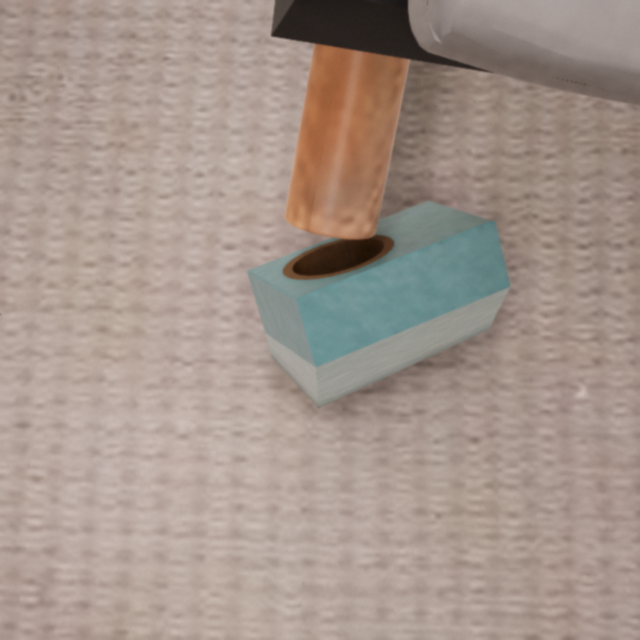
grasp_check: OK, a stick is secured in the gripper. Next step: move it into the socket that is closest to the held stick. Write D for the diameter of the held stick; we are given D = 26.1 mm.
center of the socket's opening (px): (338, 256)
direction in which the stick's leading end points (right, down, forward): [-0.17, 0.94, 0.30]
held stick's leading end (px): (329, 226)
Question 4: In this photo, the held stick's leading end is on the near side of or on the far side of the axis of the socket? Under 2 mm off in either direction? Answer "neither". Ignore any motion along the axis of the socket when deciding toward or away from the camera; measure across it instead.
neither
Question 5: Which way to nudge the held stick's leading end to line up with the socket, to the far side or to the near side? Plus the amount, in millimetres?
0 mm
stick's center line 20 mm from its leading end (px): (342, 156)
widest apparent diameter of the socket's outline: 95 px
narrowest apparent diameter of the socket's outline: 28 px
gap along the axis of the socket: 9 mm
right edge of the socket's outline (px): (384, 243)
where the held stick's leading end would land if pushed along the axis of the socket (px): (338, 256)
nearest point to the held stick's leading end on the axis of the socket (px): (329, 226)
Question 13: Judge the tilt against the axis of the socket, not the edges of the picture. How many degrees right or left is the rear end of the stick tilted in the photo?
25° right.
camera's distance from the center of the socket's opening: 37.8 cm
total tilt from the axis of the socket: 25°
